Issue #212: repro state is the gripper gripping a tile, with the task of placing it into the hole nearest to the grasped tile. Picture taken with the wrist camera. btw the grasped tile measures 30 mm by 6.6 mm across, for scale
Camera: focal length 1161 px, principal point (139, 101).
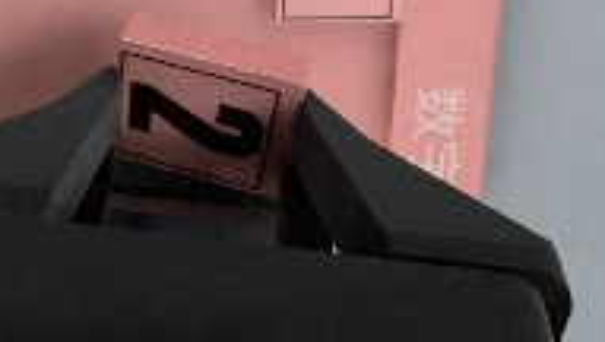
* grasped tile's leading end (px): (198, 163)
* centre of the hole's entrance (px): (193, 176)
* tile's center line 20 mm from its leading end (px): (209, 88)
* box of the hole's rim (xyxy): [94, 141, 288, 213]
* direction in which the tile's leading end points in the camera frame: [-0.06, 0.65, 0.76]
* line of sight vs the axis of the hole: 37°
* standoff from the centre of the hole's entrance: 6.8 mm
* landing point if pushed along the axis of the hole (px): (194, 186)
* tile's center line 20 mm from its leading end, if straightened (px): (211, 89)
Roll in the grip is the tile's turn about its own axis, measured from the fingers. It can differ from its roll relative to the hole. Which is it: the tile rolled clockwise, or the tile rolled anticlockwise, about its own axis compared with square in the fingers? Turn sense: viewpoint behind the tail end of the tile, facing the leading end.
clockwise
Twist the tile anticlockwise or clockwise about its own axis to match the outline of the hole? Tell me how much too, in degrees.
11° anticlockwise
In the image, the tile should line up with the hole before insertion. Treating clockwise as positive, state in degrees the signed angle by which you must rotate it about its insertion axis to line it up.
-11°
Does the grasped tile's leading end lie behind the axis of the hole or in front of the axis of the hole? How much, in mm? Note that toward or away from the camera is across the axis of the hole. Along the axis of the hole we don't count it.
2.1 mm in front
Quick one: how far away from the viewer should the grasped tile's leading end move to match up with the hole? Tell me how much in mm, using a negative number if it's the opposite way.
2.1
